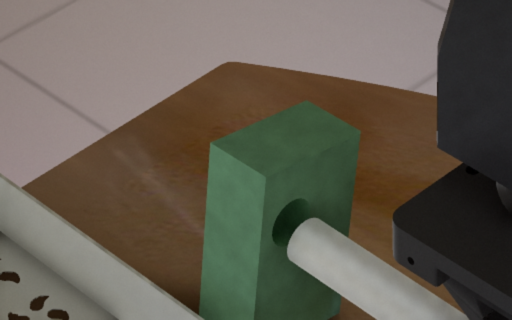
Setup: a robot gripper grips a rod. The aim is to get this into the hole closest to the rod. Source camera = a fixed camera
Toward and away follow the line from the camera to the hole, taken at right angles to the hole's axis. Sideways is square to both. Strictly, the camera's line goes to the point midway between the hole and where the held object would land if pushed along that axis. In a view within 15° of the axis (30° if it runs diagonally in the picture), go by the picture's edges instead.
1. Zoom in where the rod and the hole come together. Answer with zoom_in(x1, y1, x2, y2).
zoom_in(200, 120, 400, 320)
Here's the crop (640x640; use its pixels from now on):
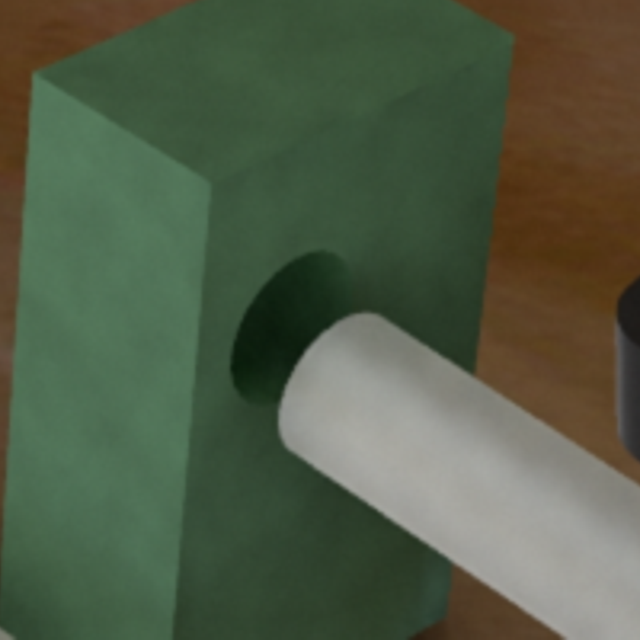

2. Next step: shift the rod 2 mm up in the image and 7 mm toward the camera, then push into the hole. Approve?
Yes. It's already straight, so go ahead.

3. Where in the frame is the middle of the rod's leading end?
[336, 384]

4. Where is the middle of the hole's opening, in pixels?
[292, 328]

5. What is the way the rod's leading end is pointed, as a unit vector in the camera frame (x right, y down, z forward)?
[-0.69, -0.44, 0.58]

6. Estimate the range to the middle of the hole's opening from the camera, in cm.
61.9 cm

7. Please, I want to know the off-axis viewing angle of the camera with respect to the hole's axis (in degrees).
56°

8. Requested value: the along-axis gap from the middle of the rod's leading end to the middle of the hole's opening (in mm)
4 mm

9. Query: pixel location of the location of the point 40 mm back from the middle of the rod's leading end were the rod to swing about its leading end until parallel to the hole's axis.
[615, 560]

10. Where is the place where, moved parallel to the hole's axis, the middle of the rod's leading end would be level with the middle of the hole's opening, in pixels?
[308, 366]
